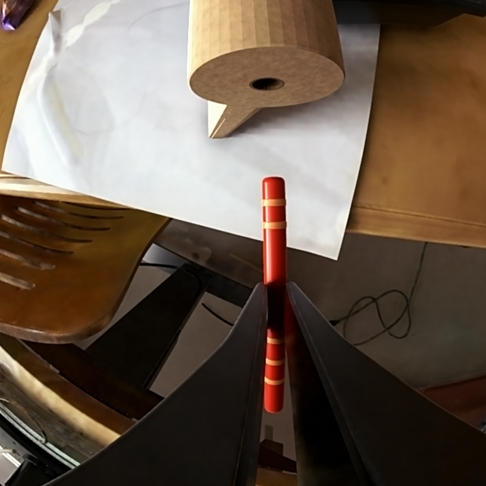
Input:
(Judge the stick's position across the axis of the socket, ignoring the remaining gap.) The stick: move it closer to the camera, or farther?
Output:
Closer

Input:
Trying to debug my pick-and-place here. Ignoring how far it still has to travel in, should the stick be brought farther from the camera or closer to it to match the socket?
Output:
Closer

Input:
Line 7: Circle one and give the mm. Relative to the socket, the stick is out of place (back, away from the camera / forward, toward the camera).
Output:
Back, away from the camera, 7 mm

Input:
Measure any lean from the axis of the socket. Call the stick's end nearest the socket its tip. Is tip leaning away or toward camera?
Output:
away

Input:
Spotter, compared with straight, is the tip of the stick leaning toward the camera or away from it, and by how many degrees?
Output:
Away from the camera, 4°
